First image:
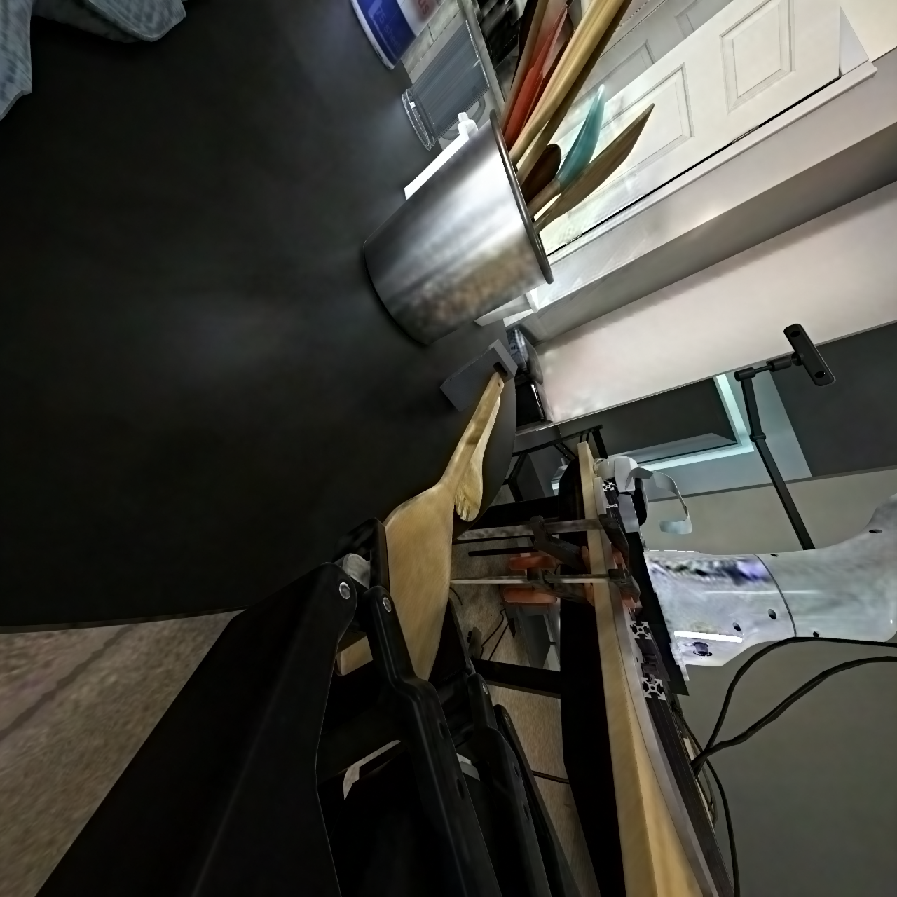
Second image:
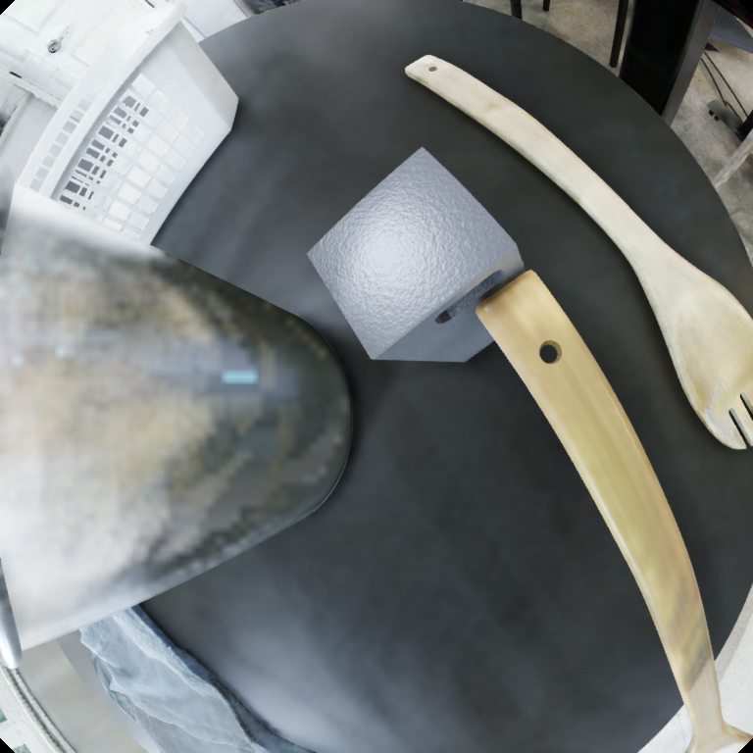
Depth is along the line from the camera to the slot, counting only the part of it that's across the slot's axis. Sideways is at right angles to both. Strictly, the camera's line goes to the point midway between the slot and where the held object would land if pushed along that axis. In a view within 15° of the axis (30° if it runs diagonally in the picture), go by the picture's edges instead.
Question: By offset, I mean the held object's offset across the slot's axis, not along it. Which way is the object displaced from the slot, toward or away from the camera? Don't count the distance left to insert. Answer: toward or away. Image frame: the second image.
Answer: away
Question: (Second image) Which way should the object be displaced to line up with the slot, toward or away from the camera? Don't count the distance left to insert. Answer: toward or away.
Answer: toward
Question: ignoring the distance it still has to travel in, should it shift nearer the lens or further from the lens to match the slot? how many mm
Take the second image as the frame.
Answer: nearer the lens, 7.2 mm
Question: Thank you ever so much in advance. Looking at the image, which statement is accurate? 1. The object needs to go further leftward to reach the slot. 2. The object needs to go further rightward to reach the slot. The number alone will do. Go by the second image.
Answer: 1
